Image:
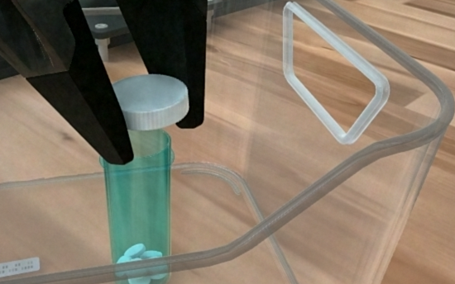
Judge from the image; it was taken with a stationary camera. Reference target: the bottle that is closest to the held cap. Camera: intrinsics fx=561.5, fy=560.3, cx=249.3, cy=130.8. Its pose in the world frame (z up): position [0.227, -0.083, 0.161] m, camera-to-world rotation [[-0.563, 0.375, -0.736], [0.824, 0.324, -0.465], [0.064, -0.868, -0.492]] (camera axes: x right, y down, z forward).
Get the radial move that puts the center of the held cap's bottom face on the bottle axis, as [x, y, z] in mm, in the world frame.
[0.3, -4.9, 0.0]
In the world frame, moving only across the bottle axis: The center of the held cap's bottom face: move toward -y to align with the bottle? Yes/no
yes
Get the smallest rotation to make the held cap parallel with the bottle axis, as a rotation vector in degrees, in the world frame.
[-2, -3, 0]
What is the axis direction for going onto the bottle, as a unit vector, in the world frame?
[0.00, 0.00, -1.00]
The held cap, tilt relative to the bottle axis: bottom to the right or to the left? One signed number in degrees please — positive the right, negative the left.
4
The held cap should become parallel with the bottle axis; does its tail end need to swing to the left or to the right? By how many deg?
right, 4°
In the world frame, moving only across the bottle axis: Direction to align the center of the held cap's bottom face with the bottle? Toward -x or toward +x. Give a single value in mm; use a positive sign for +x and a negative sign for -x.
0.3
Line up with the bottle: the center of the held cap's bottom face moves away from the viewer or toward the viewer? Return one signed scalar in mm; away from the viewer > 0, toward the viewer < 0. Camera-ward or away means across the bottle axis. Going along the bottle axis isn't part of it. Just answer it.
3.3
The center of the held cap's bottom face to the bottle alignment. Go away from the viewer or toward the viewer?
away
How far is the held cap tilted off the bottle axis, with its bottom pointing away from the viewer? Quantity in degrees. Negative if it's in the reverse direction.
1
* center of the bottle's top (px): (136, 140)
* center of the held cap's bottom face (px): (147, 110)
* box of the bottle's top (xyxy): [101, 123, 171, 158]
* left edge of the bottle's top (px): (101, 141)
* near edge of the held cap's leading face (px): (148, 131)
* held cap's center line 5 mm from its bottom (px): (145, 96)
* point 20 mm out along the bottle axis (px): (134, 85)
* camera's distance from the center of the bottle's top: 19.1 cm
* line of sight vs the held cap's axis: 62°
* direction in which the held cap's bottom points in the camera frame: [-0.01, 0.86, 0.52]
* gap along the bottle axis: 12.9 mm
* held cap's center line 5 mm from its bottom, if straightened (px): (146, 95)
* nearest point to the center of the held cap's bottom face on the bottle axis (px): (135, 105)
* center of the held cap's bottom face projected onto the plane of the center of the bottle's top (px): (148, 144)
